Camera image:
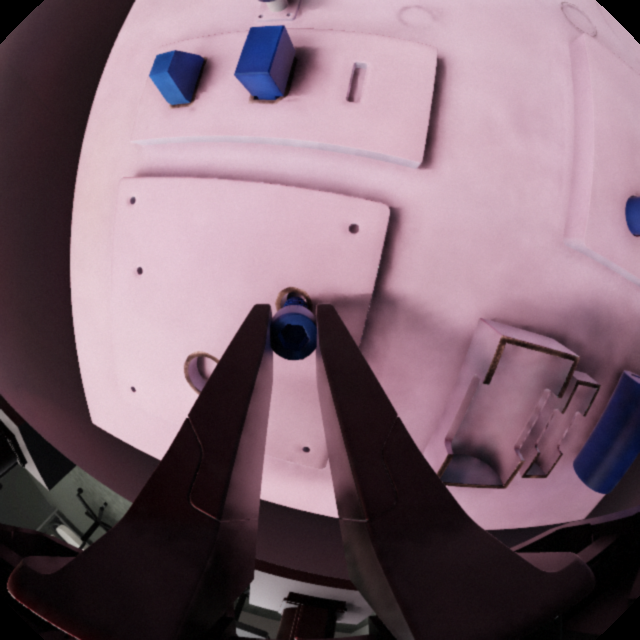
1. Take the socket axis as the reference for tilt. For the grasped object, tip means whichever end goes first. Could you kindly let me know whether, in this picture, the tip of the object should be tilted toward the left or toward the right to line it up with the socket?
The tip should be tilted toward the right.
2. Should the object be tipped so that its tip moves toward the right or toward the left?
Its tip should move toward the right.
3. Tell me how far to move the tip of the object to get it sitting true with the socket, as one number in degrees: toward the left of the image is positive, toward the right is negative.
-12°
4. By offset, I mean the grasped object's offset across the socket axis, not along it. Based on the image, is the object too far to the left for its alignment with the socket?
No
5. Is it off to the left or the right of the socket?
right
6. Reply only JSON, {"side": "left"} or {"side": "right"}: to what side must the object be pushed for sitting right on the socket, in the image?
{"side": "left"}
